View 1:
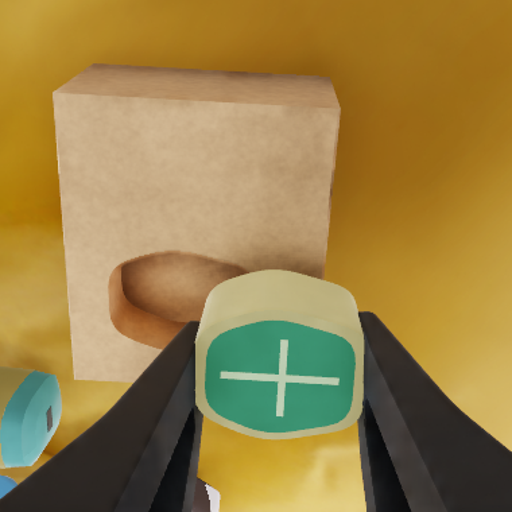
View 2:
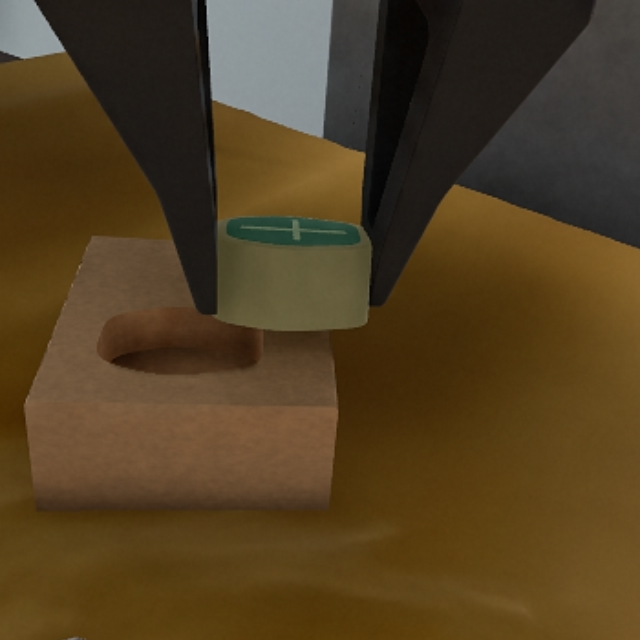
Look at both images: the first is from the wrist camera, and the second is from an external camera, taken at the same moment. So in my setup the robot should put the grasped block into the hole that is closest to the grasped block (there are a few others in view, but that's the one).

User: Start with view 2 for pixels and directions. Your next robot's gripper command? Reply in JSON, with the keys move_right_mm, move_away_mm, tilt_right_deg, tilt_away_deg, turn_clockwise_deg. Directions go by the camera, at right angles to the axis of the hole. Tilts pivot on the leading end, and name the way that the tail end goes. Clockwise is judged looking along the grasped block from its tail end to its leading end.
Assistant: {"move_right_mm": -20.5, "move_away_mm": -0.4, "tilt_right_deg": 0, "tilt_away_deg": -10, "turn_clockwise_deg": 0}
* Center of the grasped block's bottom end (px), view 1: (279, 328)
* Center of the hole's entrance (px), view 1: (181, 303)
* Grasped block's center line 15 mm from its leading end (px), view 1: (279, 373)
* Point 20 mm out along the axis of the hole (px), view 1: (163, 374)
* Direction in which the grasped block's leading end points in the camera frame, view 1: [0.01, -0.15, 0.99]
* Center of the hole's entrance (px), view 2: (182, 339)
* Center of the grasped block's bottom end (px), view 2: (290, 308)
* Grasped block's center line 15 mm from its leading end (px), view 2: (293, 236)
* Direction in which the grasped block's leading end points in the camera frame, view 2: [-0.11, 0.93, 0.34]
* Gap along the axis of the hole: 7.5 mm
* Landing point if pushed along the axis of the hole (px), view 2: (288, 340)
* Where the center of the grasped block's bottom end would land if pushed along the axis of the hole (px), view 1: (279, 304)
